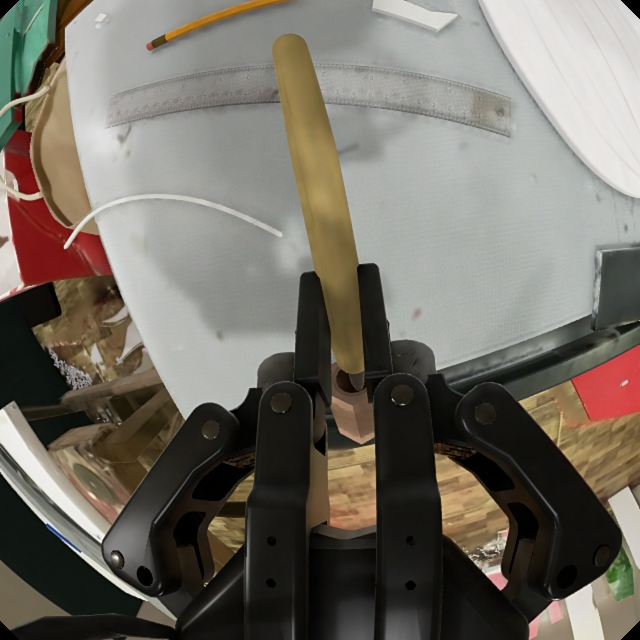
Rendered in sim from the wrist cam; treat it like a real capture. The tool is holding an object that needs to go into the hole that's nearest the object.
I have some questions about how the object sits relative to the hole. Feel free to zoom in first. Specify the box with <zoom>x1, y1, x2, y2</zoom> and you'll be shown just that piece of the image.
<zoom>270, 290, 430, 450</zoom>
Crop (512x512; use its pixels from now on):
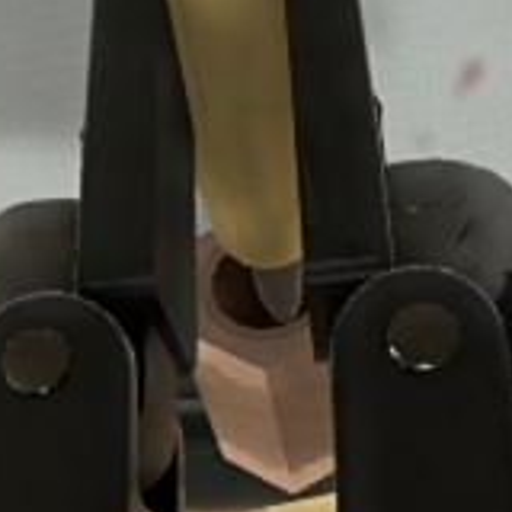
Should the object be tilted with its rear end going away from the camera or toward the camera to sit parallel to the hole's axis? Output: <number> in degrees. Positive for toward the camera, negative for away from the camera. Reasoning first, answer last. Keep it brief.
If it were straight, the object would be seen about 30° from end-on
It's seen about 35° from end-on
Its rear end leans 35 - 30 = 5° away from the camera, so its leading end points toward the camera
Answer: 5
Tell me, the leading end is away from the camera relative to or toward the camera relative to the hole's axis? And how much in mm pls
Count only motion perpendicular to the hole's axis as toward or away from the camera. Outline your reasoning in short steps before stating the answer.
Leading end at (284, 312), hole at (266, 280)
Gap along the axis ≈ 3.6 mm
Pushed straight in, it lands at (286, 324)
Its miss has a component of 47.2 px toward the camera
Scale that way ≈ 5.78 px/mm
Offset = 47.2 / 5.78 = 8.2 mm
Answer: toward, 8.2 mm
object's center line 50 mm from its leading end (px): (235, 39)
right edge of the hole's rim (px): (321, 269)
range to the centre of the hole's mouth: 14.6 cm
